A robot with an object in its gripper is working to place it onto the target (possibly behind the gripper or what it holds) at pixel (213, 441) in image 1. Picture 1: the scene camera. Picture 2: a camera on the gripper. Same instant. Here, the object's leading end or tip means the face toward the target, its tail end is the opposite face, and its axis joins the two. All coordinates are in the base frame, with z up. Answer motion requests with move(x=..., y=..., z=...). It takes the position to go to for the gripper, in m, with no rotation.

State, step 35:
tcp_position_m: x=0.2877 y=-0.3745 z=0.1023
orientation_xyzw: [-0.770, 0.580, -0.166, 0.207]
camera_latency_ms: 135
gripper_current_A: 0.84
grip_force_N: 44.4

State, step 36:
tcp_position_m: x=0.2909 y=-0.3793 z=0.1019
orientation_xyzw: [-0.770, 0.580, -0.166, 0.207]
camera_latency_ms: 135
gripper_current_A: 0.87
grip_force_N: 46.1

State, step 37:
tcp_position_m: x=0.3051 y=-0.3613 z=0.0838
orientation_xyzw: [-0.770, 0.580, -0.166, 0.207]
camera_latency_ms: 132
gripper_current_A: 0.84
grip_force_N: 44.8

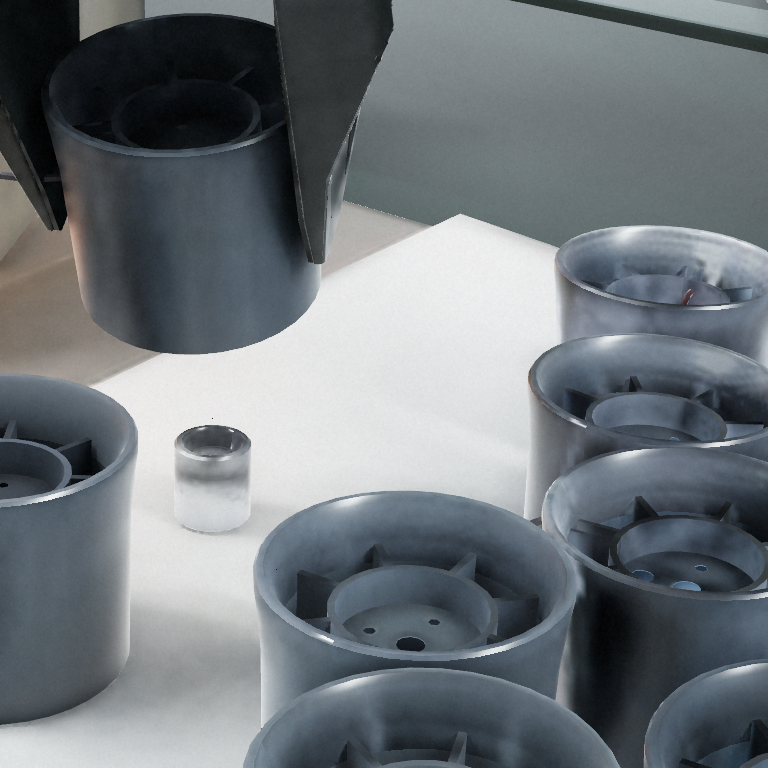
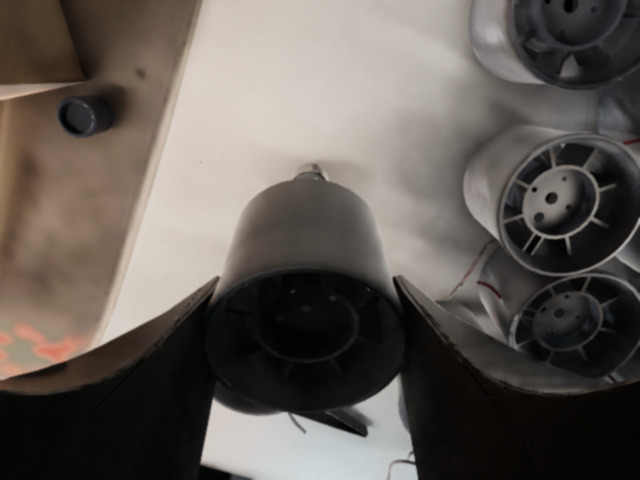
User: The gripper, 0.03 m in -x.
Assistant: move(x=0.2751, y=-0.3613, z=0.0838)

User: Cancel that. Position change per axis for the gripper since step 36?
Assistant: x=0.0142 y=0.0180 z=-0.0181
